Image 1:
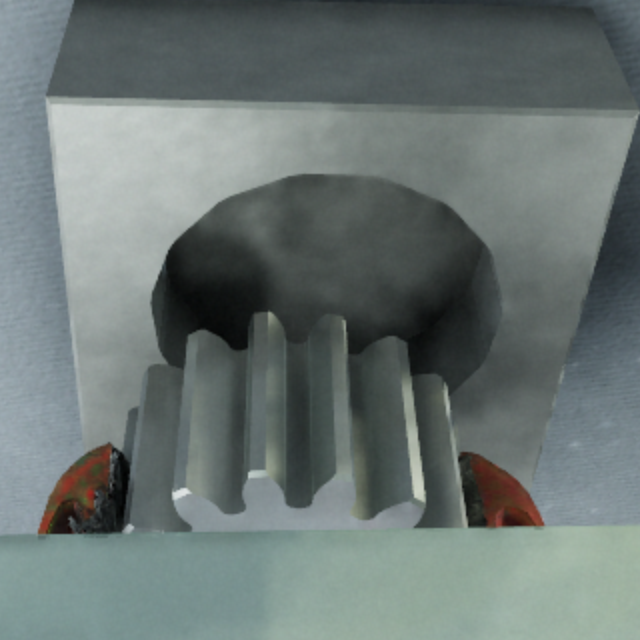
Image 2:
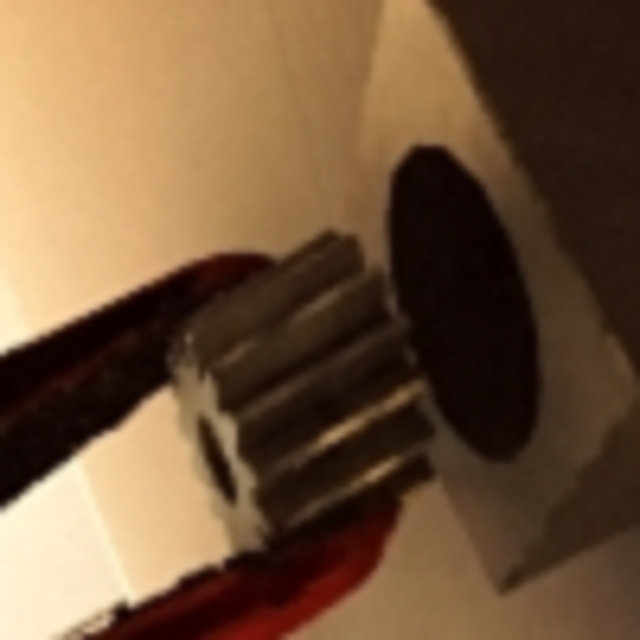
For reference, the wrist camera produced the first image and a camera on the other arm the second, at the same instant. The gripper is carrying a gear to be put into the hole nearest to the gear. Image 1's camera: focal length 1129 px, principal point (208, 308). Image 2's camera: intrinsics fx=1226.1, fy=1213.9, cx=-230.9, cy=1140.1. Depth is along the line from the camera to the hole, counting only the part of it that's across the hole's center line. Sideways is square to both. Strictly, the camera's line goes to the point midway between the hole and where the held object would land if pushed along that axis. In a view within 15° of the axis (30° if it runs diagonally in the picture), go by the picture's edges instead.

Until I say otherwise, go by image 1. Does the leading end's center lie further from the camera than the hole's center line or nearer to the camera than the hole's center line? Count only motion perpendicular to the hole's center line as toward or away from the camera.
further
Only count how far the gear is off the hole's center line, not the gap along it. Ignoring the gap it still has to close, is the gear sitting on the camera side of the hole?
No
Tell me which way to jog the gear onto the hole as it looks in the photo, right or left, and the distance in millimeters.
Right, 5 millimeters
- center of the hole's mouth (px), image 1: (324, 317)
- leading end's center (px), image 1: (290, 429)
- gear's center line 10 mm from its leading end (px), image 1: (290, 488)
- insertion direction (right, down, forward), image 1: [0.05, -0.66, 0.75]
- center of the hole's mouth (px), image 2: (459, 313)
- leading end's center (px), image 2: (376, 369)
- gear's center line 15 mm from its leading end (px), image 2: (281, 424)
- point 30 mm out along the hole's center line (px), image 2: (256, 432)
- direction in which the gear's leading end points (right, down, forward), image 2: [0.86, -0.40, -0.31]
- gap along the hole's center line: 8 mm
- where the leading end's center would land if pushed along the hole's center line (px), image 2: (430, 337)
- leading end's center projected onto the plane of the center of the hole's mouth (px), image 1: (289, 383)
